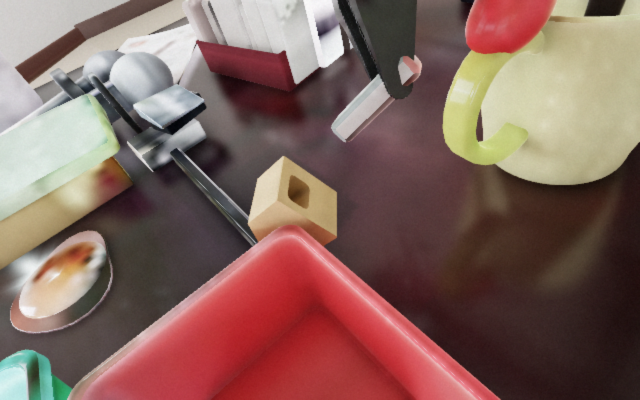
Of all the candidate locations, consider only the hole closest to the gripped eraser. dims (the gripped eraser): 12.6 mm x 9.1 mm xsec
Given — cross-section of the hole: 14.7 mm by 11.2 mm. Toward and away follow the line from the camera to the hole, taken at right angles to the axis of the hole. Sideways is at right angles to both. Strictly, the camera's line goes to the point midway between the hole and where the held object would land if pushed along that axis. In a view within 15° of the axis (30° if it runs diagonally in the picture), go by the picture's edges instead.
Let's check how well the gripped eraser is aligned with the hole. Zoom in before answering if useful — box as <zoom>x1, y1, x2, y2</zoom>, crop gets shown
<zoom>210, 10, 470, 270</zoom>
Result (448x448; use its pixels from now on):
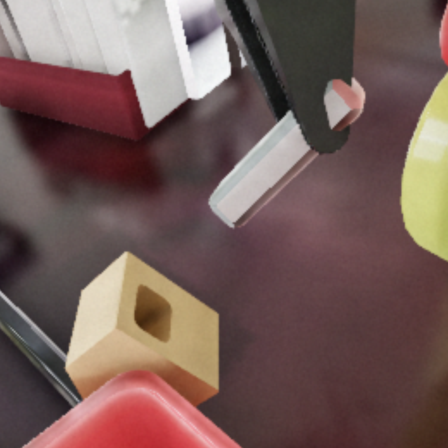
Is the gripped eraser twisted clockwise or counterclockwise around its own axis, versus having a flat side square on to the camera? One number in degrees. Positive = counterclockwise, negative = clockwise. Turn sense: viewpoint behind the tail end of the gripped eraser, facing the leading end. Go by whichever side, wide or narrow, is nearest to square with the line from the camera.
6
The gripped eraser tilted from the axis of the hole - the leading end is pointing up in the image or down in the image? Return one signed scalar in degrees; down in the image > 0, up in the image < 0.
4
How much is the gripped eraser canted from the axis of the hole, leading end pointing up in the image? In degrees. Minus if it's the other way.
-4
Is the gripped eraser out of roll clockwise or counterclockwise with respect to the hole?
Clockwise
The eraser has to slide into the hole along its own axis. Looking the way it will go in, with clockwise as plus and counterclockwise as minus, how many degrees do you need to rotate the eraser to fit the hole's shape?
-19°
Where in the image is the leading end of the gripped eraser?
x=224, y=210
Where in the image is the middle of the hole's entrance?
x=153, y=313
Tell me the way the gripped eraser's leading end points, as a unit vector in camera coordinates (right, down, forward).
[-0.62, 0.54, 0.57]
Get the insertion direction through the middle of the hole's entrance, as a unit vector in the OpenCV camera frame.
[-0.68, 0.49, 0.55]
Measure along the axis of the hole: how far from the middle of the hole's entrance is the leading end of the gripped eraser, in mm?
30.0 mm
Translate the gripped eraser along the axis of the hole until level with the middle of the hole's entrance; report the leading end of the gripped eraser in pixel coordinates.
x=138, y=282
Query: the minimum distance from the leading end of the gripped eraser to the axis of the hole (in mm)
8.7 mm
